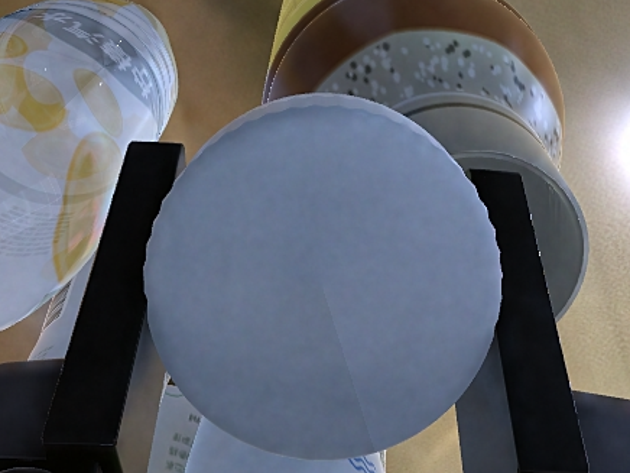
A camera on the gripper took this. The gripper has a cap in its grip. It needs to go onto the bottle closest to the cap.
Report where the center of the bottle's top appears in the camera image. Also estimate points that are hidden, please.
[471, 258]

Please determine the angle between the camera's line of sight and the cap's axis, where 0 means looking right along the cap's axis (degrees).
16°

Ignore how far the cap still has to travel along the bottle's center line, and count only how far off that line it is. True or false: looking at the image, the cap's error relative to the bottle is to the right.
False

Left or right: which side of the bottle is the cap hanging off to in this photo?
left

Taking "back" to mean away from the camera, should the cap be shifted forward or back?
back

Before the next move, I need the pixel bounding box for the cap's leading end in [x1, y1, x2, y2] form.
[167, 92, 476, 398]

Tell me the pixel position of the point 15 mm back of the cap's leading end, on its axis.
[323, 286]

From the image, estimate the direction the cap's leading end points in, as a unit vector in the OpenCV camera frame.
[-0.01, -0.05, 1.00]

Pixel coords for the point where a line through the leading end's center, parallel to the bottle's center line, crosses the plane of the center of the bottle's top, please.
[321, 228]

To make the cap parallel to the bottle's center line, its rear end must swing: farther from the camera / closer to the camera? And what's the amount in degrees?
Farther, 11°

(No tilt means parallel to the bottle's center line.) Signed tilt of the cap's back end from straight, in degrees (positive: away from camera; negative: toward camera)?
-11°

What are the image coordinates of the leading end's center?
[322, 247]

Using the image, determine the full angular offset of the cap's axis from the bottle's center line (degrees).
12°
